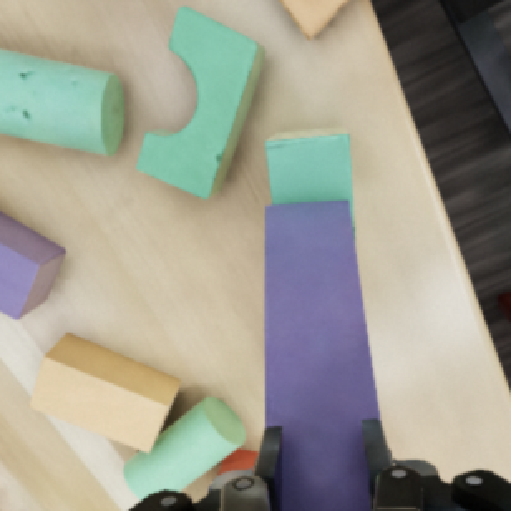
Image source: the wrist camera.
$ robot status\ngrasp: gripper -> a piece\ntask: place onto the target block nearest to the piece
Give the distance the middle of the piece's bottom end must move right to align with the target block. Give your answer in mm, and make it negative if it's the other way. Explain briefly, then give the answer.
Leading end at (313, 284), target block at (321, 307)
Gap along the axis ≈ 2.1 mm
Pushed straight on, it lands at (313, 283)
Its miss has a component of 8.8 px left
Scale that way ≈ 2.08 px/mm
Offset = 8.8 / 2.08 = 4.2 mm
Final answer: +4.2

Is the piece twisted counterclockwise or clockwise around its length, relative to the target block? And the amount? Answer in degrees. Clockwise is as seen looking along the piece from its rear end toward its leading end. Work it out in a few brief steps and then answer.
Across its leading end, its midline runs from (274, 287) to (353, 282)
Matched to the target block, that would run from (274, 287) to (352, 281)
So it's rolled about 1° clockwise
Final answer: 1° clockwise

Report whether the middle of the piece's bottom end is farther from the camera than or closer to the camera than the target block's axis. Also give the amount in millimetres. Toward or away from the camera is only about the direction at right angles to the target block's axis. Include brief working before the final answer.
Leading end at (313, 284), target block at (321, 307)
Gap along the axis ≈ 2.1 mm
Pushed straight on, it lands at (313, 283)
Its miss has a component of 23.8 px closer to the camera
Scale that way ≈ 2.02 px/mm
Offset = 23.8 / 2.02 = 11.8 mm
Final answer: 11.8 mm closer

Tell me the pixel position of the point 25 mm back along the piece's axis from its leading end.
(312, 300)

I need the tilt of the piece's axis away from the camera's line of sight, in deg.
16

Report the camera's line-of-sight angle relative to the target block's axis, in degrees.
18

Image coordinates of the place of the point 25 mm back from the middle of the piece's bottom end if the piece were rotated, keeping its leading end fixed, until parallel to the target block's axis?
(312, 300)

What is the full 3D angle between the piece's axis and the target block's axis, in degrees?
0
